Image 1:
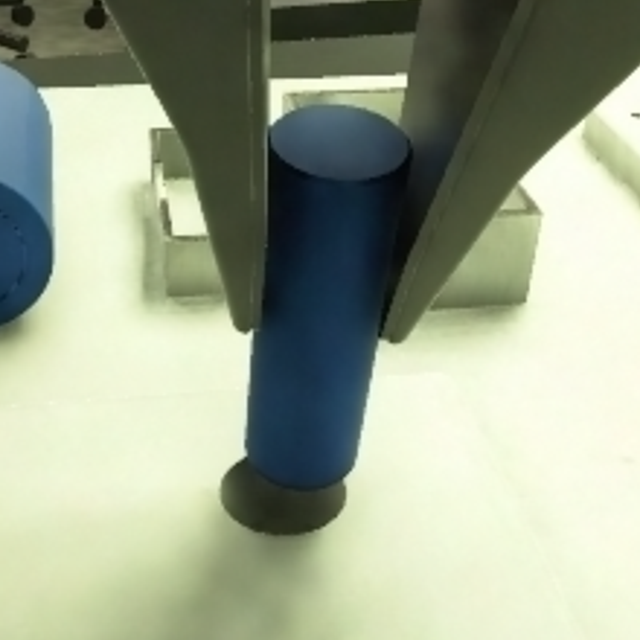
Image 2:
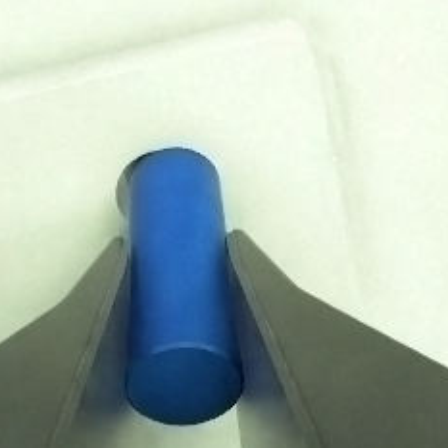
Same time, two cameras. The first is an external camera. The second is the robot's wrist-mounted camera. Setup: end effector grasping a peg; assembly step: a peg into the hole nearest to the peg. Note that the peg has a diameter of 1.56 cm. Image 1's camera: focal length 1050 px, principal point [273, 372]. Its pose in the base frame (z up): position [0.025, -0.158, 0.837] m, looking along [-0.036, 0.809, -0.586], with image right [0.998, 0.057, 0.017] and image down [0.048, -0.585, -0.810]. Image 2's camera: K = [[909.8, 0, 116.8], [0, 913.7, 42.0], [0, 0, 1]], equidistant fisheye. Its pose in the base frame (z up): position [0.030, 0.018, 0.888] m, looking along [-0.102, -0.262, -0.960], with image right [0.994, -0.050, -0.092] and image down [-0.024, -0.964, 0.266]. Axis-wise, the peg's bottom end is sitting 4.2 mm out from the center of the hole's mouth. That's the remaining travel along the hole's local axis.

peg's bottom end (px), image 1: [300, 448]
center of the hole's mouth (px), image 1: [282, 490]
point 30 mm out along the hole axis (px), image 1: [288, 305]
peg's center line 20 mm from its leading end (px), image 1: [314, 342]
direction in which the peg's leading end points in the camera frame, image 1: [-0.06, 0.71, 0.70]
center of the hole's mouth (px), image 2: [164, 195]
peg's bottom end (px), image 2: [175, 184]
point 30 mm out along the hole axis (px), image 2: [155, 280]
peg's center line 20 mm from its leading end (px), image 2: [178, 254]
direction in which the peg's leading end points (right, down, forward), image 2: [0.03, -0.40, 0.92]
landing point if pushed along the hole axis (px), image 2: [175, 175]
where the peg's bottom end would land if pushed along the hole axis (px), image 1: [300, 471]
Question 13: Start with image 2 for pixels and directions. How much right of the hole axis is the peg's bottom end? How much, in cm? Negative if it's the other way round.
0.17
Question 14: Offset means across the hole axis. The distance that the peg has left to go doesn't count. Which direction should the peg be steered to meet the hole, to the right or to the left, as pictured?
It should be steered to the left.
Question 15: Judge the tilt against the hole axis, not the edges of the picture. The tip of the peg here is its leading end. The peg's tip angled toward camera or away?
toward
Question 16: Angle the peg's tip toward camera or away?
away
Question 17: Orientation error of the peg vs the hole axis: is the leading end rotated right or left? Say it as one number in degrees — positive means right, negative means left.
-4
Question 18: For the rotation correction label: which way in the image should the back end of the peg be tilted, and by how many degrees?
Left, 4°
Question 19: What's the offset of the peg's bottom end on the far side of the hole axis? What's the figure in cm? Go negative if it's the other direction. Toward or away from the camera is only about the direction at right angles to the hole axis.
-0.43
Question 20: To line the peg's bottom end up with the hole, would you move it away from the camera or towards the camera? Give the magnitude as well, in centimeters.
0.43 cm away
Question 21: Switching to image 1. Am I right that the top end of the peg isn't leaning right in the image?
No
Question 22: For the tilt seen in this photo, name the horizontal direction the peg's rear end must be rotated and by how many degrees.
Left, 3°
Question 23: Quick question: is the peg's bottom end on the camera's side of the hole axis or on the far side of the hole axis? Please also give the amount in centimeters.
0.40 cm to the far side
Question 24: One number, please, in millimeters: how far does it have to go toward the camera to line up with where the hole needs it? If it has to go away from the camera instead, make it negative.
+4.0 mm
